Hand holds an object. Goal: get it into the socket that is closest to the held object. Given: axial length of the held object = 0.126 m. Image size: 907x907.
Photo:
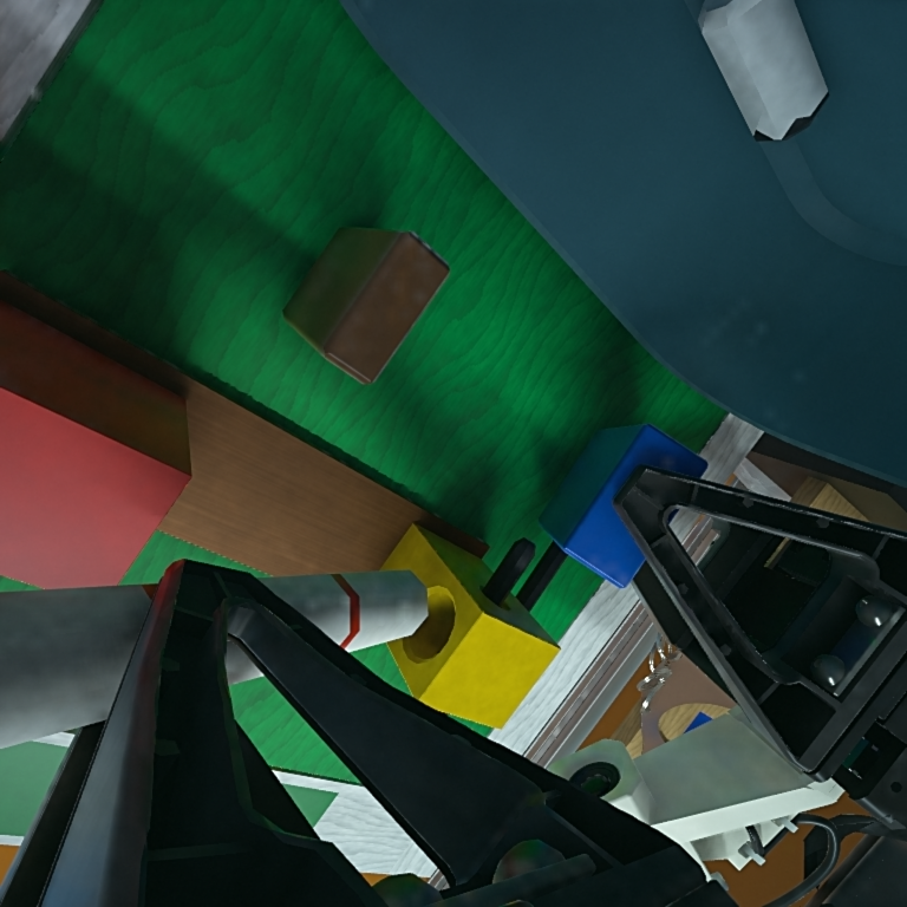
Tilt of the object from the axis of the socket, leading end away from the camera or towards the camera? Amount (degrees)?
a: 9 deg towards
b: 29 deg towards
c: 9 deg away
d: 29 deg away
d
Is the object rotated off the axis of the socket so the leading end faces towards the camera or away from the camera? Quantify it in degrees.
Away, 29 deg
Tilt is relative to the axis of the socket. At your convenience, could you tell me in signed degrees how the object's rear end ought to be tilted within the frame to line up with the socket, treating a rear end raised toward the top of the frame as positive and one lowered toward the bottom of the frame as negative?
+15°
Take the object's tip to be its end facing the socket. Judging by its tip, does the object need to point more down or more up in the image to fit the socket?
down
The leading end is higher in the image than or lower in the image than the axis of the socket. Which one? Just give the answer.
Higher
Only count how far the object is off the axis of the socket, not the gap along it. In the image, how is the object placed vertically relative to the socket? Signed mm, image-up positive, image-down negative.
+3.0 mm
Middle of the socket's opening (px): (428, 623)
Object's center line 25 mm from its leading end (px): (355, 609)
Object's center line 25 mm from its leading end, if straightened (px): (332, 571)
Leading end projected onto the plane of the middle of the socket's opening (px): (430, 613)
